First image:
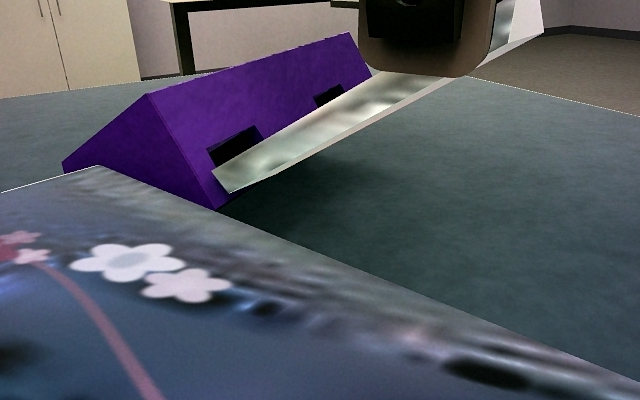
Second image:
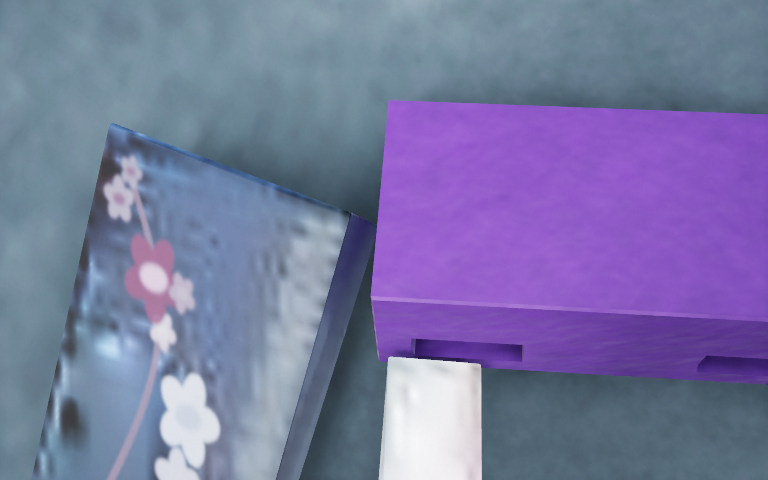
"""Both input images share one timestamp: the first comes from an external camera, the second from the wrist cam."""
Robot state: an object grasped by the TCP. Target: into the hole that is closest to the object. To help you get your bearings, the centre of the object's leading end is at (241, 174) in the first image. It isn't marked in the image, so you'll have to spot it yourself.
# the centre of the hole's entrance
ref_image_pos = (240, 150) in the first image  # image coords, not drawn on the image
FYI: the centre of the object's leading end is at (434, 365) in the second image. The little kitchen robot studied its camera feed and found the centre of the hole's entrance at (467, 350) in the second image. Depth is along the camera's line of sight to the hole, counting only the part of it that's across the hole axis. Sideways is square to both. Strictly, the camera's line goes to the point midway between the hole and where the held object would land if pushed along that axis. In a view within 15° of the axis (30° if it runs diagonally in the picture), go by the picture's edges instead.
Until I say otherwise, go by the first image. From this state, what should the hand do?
Twist the object 7 deg counterclockwise, as seen from its back end. Move the object 5.7 mm up in the image and 6.7 mm away from the camera. Then guide it straight in.

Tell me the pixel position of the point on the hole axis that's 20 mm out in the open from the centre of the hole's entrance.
(292, 121)

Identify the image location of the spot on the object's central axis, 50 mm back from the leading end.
(395, 88)

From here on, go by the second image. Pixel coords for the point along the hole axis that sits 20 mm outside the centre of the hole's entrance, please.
(464, 445)

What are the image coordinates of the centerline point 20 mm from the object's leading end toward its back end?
(430, 459)

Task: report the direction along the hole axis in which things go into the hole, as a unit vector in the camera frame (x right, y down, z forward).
[0.08, -0.88, 0.48]

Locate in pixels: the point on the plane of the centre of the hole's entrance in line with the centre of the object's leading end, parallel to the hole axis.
(434, 358)

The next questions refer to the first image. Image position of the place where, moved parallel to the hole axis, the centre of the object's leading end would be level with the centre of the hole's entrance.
(237, 177)
